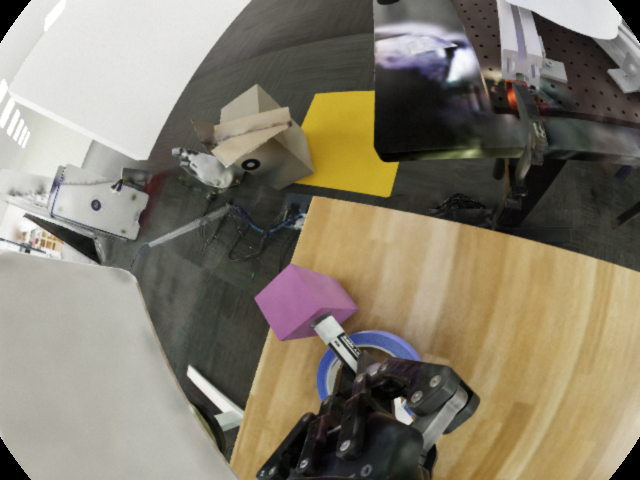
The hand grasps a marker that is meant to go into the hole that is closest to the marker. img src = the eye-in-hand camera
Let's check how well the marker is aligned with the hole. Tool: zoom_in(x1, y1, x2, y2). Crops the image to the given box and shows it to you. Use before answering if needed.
zoom_in(280, 290, 380, 390)
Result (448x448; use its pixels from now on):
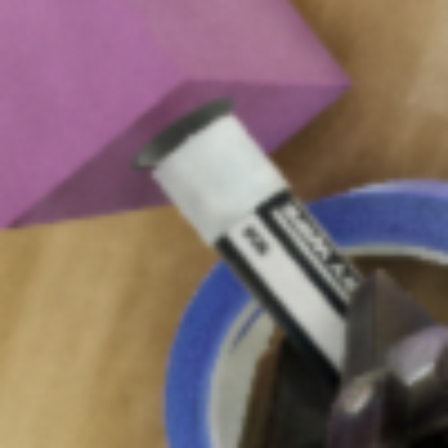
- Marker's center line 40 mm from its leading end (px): [331, 315]
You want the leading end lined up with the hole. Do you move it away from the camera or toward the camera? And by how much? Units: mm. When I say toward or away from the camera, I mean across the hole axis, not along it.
Unclear from this view: probably between 7.0 mm toward and 8.0 mm away. I'd look again from closer, or from another side.
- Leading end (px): [192, 145]
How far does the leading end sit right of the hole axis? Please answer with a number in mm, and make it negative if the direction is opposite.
0.2
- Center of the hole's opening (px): [183, 134]
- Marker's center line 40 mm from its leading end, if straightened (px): [320, 322]
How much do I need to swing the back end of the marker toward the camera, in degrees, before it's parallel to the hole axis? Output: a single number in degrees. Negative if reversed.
4.6
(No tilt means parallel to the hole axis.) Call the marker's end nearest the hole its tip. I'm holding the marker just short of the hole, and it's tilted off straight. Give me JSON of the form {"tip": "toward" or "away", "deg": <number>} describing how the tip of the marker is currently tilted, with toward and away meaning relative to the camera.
{"tip": "toward", "deg": 4.6}
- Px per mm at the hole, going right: 5.5
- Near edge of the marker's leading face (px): [188, 138]
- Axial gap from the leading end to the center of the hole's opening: 2.6 mm
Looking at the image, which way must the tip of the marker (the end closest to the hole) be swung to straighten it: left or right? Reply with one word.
right
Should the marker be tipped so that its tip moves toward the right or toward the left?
Its tip should move toward the right.
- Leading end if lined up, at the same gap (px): [191, 145]
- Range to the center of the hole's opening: 21.4 cm
